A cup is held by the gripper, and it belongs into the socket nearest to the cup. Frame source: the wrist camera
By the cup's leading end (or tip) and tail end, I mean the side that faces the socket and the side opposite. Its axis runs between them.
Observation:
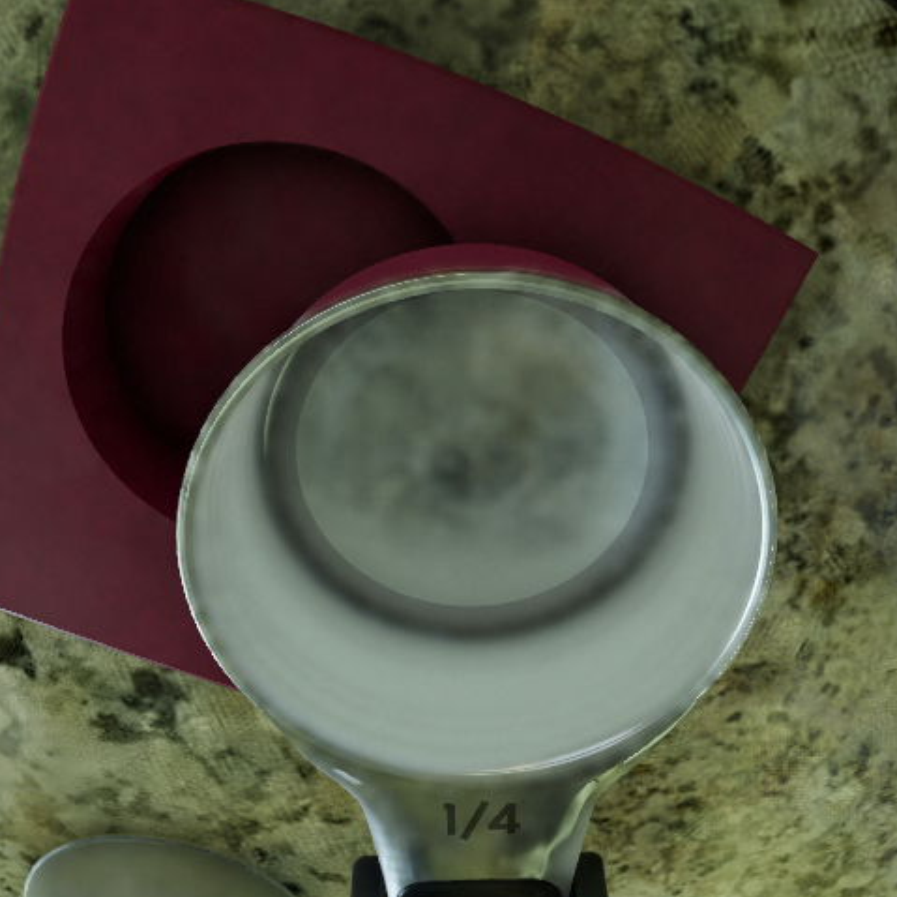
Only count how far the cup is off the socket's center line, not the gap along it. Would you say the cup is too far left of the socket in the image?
No
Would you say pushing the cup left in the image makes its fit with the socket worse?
No
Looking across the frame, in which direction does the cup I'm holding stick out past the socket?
To the right.
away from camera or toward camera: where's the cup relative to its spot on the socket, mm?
away from camera, 3.8 mm
